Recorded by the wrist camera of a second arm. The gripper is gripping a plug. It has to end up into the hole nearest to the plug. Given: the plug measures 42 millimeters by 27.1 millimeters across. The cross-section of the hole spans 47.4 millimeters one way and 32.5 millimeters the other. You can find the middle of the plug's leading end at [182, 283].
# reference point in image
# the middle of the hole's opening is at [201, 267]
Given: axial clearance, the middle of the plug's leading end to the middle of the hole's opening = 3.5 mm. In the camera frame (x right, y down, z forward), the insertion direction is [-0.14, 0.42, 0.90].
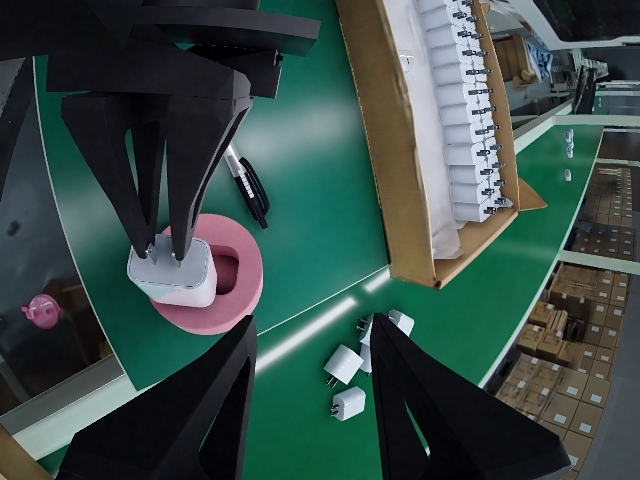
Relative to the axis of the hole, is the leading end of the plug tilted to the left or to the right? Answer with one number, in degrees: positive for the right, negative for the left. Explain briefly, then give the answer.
Leading end at [182, 283]
50 mm back along its center line: [164, 254]
If it were straight, that would be at [157, 251]
The difference has a component of 7.0 px to the right
At about 1.94 px/mm, that's 7.0 / 1.94 = 3.6 mm
Its tail end leans asin(3.6 / 50) = 4° that way, so its leading end points to the left
Answer: -4

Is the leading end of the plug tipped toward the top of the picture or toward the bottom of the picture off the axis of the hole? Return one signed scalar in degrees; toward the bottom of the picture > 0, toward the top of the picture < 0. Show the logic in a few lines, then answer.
Leading end at [182, 283]
50 mm back along its center line: [164, 254]
If it were straight, that would be at [157, 251]
The difference has a component of 2.7 px toward the bottom of the picture
At about 2.02 px/mm, that's 2.7 / 2.02 = 1.3 mm
Its tail end leans asin(1.3 / 50) = 1° that way, so its leading end points toward the top of the picture
Answer: -1

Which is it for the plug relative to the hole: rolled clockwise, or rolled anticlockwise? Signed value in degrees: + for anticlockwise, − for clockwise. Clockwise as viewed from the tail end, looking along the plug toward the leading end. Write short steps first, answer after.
Across its leading end, its midline runs from [150, 280] to [216, 287]
Matched to the hole, that would run from [150, 279] to [216, 288]
So it's rolled about 2° anticlockwise
Answer: +2

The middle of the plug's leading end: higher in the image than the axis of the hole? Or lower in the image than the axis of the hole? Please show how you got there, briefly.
Leading end at [182, 283], hole at [201, 267]
Gap along the axis ≈ 3.5 mm
Pushed straight in, it lands at [184, 285]
Its miss has a component of 19.2 px toward the bottom of the picture
Scale that way ≈ 1.54 px/mm
Offset = 19.2 / 1.54 = 12.5 mm
Answer: lower

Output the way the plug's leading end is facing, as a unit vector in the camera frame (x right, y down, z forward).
[-0.21, 0.39, 0.89]

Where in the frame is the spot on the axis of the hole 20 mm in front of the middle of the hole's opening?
[194, 255]

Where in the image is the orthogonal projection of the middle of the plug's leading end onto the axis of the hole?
[199, 265]
